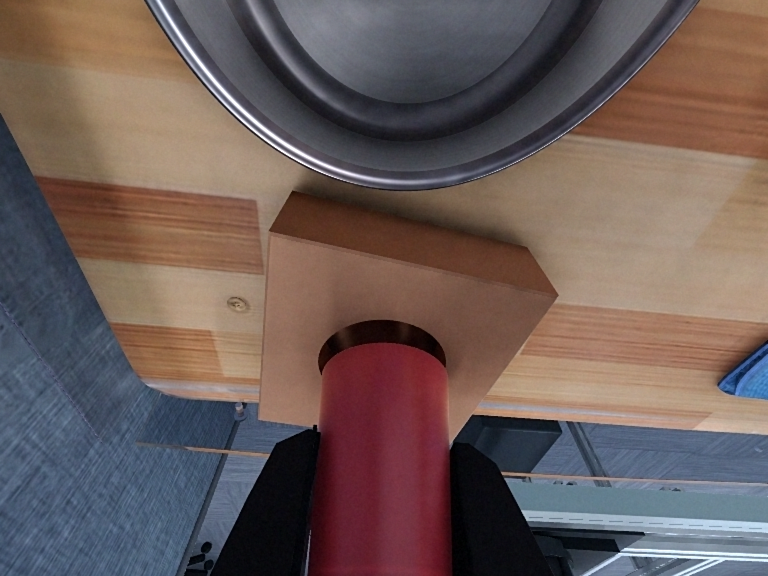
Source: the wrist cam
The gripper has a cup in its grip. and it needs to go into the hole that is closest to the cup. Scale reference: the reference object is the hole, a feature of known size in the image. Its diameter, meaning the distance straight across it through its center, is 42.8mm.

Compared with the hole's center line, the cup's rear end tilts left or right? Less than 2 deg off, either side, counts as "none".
none
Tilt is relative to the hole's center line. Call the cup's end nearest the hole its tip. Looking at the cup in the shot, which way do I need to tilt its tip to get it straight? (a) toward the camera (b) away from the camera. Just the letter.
b
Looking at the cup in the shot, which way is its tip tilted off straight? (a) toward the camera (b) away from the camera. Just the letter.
a
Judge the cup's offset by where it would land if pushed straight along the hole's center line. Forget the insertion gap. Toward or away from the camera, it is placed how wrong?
Too far away from the camera
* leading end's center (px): [384, 381]
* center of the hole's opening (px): [382, 366]
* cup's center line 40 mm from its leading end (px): [381, 522]
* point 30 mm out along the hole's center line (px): [381, 455]
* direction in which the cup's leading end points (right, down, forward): [0.02, -0.68, 0.73]
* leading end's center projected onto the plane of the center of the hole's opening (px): [384, 373]
